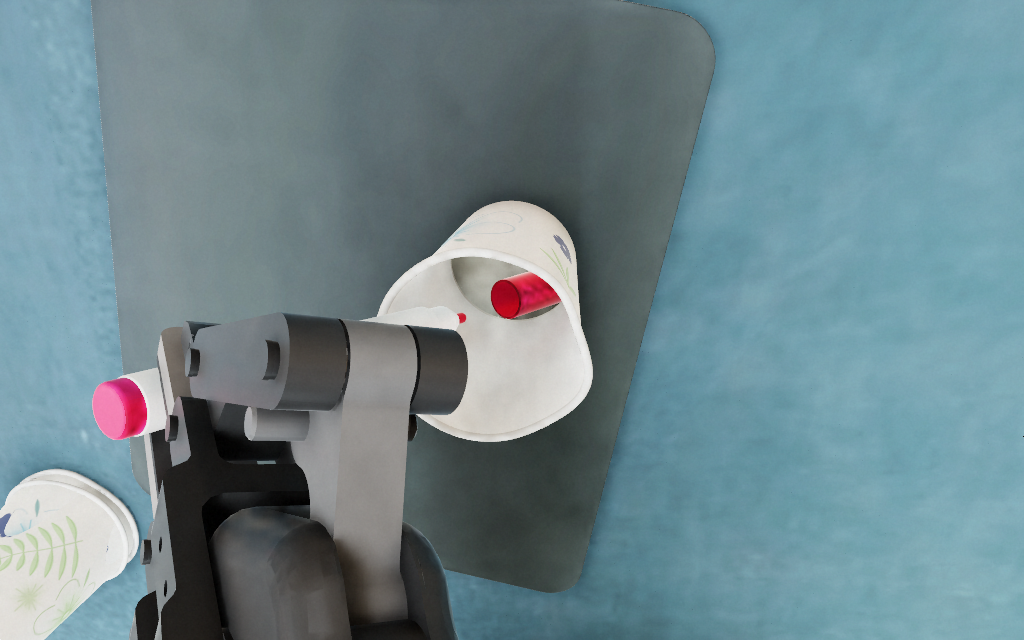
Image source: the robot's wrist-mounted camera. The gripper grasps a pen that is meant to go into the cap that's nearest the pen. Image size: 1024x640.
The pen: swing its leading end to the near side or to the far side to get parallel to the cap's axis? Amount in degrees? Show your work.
Leading end at [463, 317]
50 mm back along its center line: [372, 341]
If it were straight, that would be at [355, 351]
The difference has a component of 17.6 px to the near side
At about 1.92 px/mm, that's 17.6 / 1.92 = 9.2 mm
Its rear end leans asin(9.2 / 50) = 11° that way, so its leading end points to the far side
Answer: near side, 11 degrees
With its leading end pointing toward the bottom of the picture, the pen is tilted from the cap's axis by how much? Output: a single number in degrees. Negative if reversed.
2
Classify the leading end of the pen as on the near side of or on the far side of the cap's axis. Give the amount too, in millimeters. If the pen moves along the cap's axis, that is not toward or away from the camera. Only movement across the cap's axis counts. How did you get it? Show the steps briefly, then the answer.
Leading end at [463, 317], cap at [505, 299]
Gap along the axis ≈ 23.1 mm
Pushed straight in, it lands at [504, 304]
Its miss has a component of 2.1 px to the far side
Scale that way ≈ 1.9 px/mm
Offset = 2.1 / 1.9 = 1.1 mm
Answer: far side, 1.1 mm
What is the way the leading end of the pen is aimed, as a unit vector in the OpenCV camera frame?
[0.51, -0.15, 0.85]
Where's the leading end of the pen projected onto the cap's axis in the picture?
[464, 312]
